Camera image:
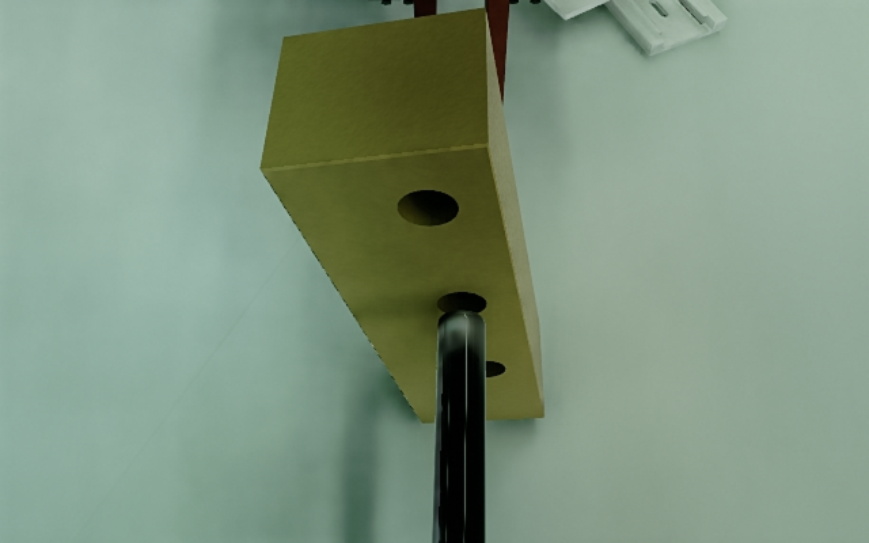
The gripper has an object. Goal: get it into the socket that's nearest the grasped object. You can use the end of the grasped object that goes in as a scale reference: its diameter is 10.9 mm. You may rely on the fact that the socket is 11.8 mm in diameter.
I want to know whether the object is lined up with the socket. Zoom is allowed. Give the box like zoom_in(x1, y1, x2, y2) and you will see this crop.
zoom_in(370, 260, 580, 470)
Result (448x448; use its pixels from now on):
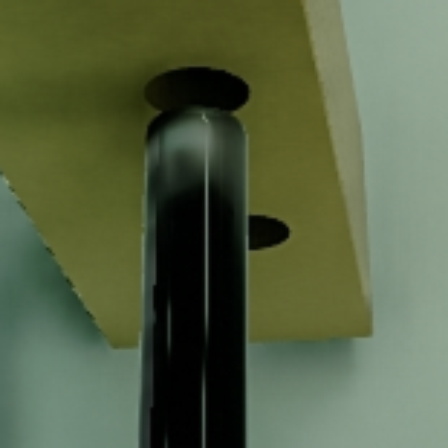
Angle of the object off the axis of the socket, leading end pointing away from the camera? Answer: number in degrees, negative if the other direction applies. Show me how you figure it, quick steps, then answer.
If it were straight, the object would be seen about 63° from end-on
It's seen about 68° from end-on
Its rear end leans 68 - 63 = 5° away from the camera, so its leading end points toward the camera
So: -5
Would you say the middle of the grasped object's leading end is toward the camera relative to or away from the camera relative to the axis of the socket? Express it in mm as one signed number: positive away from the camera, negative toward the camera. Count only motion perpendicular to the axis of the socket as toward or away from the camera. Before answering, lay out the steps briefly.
Leading end at (196, 119), socket at (196, 93)
Gap along the axis ≈ 4.1 mm
Pushed straight in, it lands at (196, 85)
Its miss has a component of 7.6 px toward the camera
Scale that way ≈ 4.3 px/mm
Offset = 7.6 / 4.3 = 1.8 mm
So: -1.8
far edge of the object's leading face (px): (196, 137)
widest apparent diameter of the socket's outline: 107 px
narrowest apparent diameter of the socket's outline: 50 px
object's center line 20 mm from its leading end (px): (194, 300)
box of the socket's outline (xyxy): [143, 67, 250, 118]
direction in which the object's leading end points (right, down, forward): [0.03, -0.90, 0.43]
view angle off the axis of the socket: 62 degrees
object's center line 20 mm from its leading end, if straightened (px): (196, 294)
